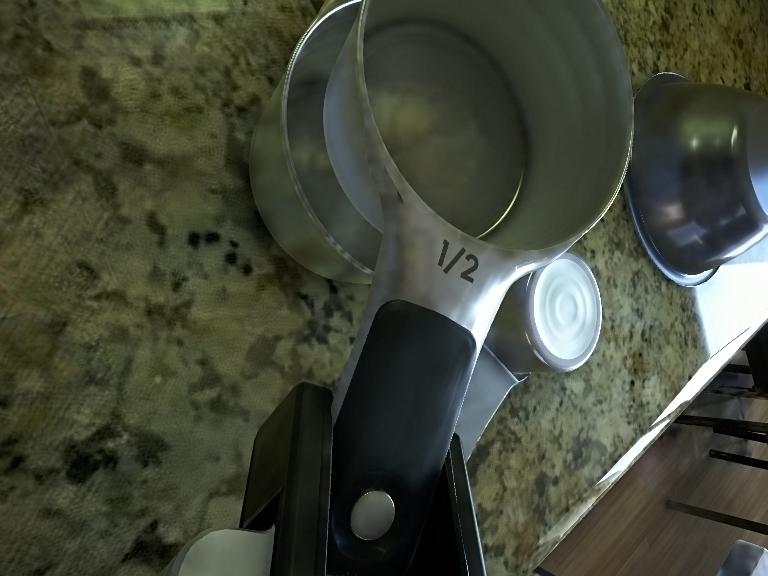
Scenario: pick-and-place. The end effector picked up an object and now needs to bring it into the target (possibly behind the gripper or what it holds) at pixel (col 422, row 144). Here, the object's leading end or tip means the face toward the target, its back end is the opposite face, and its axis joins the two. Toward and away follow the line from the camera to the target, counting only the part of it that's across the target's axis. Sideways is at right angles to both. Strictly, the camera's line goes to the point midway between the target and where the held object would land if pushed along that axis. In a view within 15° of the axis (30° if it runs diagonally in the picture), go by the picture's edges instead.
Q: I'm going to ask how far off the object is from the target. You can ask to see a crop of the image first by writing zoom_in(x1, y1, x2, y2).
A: zoom_in(160, 0, 580, 420)
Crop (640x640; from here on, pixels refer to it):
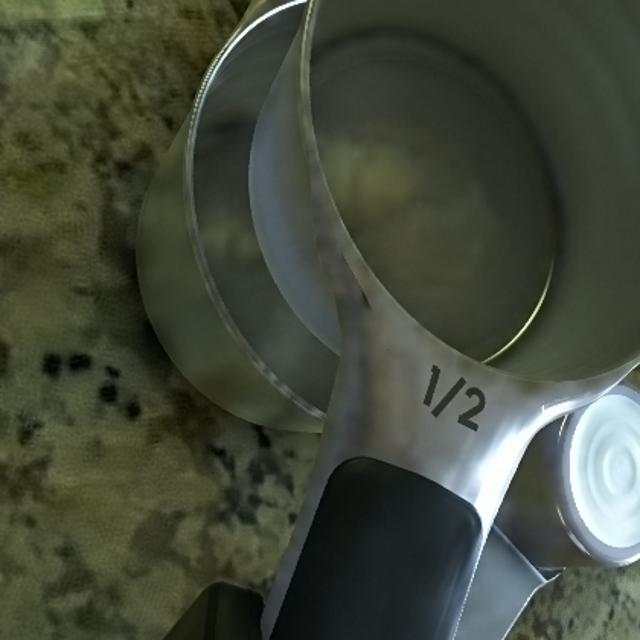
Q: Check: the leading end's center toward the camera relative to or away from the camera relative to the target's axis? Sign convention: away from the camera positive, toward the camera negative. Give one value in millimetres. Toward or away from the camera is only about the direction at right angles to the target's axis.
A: -1
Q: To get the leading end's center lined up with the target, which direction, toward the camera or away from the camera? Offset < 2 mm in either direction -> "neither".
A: neither
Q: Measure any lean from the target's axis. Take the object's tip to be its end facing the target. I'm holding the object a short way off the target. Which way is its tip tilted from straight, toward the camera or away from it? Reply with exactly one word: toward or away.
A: away
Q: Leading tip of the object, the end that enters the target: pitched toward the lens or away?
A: Away
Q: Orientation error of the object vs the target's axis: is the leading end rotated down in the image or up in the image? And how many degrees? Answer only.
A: 3.5 deg down
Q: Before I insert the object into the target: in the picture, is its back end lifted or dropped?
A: Lifted
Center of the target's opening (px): [399, 220]
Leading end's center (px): [418, 210]
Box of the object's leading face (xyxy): [248, 32, 557, 386]
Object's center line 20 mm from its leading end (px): [481, 169]
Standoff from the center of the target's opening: 7 mm
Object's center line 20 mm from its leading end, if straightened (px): [495, 171]
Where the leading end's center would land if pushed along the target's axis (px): [394, 221]
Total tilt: 8.4 deg
